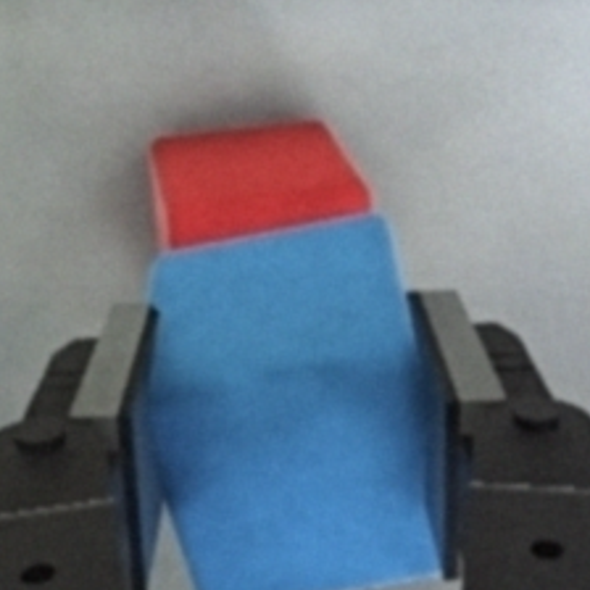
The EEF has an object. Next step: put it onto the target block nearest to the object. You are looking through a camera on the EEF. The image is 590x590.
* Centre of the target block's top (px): (278, 301)
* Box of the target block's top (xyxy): [170, 190, 373, 406]
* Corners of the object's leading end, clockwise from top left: (151, 250), (383, 205), (423, 414), (213, 453)
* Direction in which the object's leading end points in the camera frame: [-0.05, -0.47, 0.88]

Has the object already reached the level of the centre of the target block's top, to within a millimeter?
No
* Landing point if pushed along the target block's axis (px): (257, 245)
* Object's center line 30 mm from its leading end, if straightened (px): (343, 457)

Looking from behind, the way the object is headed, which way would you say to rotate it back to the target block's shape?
Clockwise.

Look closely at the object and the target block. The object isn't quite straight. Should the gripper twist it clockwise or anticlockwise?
clockwise

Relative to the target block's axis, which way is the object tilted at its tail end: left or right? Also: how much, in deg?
Left, 11 deg

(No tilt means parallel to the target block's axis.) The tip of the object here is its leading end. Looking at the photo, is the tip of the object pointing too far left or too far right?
It's pointing too far right.

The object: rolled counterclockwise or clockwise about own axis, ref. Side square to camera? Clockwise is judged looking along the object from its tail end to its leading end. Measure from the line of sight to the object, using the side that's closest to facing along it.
Counterclockwise

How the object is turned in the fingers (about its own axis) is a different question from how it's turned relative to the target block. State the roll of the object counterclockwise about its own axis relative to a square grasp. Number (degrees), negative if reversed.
10

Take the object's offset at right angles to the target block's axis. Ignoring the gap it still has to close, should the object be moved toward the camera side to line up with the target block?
No
